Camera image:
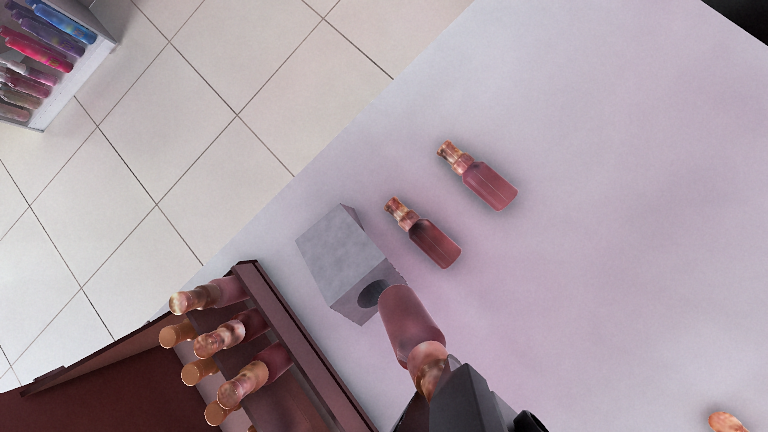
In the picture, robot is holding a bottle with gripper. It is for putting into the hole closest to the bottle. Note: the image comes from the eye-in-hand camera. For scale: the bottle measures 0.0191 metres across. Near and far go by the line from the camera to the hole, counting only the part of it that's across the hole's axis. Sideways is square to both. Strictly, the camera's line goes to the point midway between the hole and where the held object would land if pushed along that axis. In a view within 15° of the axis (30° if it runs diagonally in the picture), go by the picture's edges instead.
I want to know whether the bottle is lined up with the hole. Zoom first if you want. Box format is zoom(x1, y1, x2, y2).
zoom(300, 200, 490, 390)
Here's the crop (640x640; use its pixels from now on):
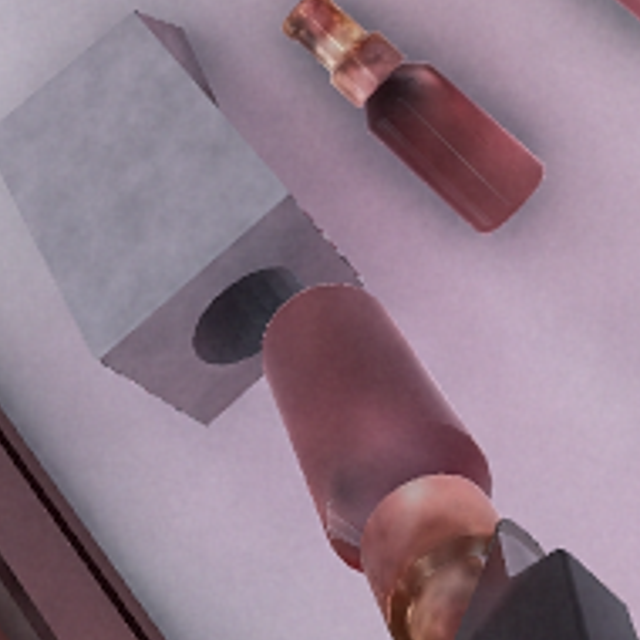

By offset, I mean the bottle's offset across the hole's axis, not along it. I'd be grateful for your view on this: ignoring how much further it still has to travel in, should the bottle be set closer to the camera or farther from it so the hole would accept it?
farther

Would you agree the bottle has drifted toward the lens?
Yes

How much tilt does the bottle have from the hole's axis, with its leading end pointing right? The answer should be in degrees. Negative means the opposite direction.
7

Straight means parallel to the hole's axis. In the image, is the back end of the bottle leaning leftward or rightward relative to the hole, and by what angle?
Leftward, 7°

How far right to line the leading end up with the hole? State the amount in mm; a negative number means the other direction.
-6.8

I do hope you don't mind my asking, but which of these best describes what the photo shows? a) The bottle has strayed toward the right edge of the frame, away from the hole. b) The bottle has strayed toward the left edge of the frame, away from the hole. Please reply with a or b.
a

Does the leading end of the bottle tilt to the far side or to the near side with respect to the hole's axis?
far side

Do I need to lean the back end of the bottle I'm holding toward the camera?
No.

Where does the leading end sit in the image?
(324, 339)

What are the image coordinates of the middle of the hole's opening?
(250, 317)

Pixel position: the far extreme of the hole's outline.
(271, 344)

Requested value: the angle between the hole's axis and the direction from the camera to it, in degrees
57°

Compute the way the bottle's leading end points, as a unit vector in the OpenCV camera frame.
[-0.24, -0.24, 0.94]

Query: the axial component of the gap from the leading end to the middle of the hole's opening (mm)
16.0 mm

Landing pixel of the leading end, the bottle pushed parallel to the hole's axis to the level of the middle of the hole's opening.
(266, 262)
